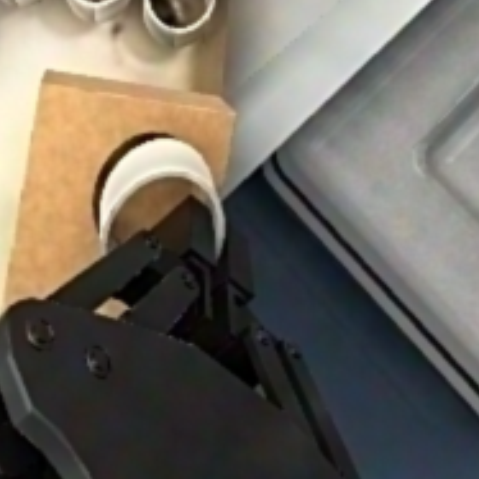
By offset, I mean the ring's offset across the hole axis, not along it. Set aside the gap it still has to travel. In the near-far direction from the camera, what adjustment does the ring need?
Move it farther from the camera.
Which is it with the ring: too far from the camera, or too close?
Too close to the camera, 2 mm.
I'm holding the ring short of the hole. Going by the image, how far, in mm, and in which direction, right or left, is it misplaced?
2 mm, right
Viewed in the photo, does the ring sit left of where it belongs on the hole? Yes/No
No
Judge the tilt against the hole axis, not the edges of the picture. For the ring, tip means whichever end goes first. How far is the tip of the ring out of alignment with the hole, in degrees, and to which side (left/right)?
4 degrees, right
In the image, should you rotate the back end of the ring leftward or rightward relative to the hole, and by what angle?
Rightward, 4°
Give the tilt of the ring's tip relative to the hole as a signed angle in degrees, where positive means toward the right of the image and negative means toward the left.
+4°
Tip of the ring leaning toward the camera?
Yes
